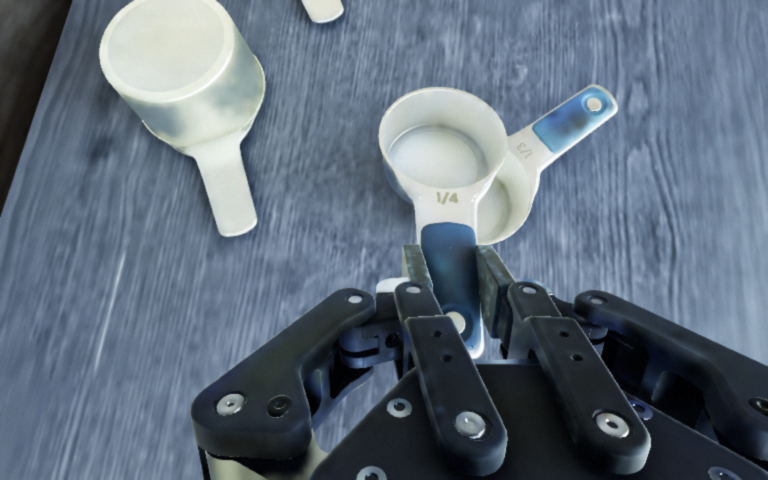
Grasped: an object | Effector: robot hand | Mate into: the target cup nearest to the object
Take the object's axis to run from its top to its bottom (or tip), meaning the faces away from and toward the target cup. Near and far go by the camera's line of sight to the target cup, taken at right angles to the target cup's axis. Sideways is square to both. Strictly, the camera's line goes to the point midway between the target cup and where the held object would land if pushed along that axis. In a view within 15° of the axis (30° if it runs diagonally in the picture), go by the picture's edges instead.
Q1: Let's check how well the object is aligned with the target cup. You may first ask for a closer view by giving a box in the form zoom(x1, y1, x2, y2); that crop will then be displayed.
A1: zoom(270, 50, 580, 360)
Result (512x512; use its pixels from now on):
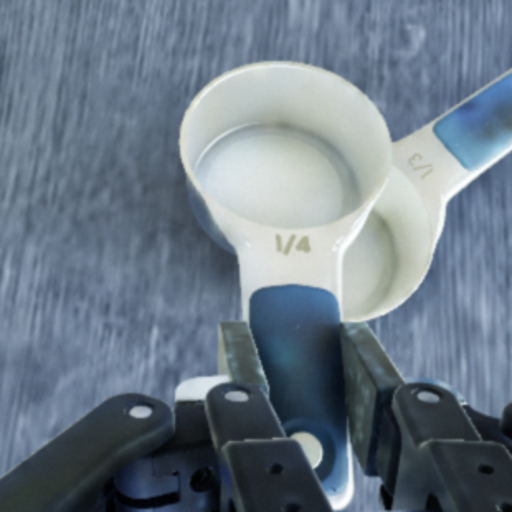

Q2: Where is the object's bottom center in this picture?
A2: [273, 191]

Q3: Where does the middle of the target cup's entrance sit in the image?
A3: [338, 228]

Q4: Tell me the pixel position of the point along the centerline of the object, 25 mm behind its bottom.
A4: [286, 141]

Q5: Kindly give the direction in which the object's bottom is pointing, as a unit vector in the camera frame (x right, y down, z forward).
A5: [-0.02, 0.41, 0.91]

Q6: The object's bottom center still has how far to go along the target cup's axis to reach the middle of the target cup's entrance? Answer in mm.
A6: 18.4 mm

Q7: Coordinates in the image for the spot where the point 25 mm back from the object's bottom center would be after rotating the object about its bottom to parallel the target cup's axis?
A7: [284, 155]

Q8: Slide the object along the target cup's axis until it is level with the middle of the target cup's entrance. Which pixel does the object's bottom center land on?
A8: [267, 213]

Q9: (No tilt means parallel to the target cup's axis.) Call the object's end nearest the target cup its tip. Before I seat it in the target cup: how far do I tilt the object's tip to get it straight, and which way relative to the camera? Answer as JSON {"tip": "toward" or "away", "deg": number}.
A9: {"tip": "away", "deg": 10}

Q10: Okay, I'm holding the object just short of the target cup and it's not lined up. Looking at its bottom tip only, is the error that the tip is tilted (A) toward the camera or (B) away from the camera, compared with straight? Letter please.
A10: A
